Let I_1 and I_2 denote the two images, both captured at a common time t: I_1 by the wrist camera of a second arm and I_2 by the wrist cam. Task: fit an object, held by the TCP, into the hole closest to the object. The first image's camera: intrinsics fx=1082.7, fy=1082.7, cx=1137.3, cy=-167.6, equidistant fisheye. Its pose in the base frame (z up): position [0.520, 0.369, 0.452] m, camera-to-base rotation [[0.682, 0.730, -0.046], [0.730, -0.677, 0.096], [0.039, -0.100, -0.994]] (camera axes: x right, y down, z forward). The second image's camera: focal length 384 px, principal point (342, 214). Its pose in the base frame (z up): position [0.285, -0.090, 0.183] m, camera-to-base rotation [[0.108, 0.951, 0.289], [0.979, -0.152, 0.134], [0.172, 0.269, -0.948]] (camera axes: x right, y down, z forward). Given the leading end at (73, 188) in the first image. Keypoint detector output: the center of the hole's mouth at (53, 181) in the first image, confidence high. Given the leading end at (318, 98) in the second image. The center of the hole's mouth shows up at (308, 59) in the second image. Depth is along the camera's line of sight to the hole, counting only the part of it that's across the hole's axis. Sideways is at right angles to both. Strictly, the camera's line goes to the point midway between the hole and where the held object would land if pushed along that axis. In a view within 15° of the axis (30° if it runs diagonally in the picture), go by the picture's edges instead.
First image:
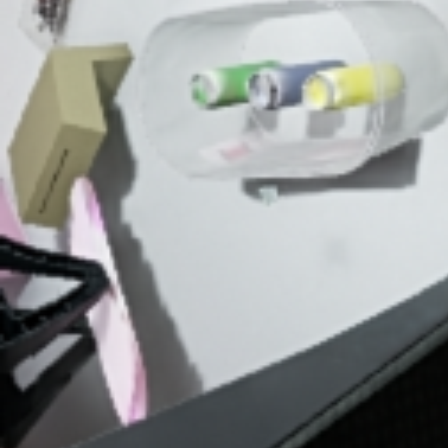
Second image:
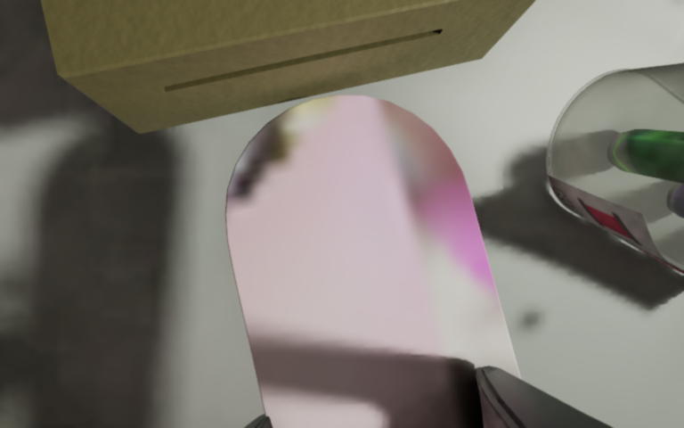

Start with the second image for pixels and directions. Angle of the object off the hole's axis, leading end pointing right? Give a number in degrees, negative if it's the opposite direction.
1

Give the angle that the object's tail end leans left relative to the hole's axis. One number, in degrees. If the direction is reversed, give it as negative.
1

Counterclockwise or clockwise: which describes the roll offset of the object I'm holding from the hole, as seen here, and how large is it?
Counterclockwise, 5°.

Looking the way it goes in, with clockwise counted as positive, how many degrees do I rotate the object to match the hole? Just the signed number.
+5

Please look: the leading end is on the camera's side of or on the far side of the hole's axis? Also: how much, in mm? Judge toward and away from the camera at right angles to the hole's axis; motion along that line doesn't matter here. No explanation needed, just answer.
11 mm to the far side

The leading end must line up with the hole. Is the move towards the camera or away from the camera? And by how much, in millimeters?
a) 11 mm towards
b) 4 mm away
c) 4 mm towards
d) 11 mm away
a

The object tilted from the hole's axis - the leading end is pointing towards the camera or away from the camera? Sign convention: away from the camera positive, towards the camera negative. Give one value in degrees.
0

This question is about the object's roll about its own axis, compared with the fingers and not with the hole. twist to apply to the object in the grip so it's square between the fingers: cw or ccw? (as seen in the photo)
ccw
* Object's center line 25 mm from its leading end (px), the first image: (83, 229)
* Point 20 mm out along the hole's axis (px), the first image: (60, 214)
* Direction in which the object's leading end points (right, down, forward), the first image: [-0.71, -0.58, 0.40]
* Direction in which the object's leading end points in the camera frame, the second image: [-0.25, -0.97, 0.07]
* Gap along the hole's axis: 3 mm
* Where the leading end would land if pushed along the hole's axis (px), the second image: (315, 84)
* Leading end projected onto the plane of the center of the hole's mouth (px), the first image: (72, 183)
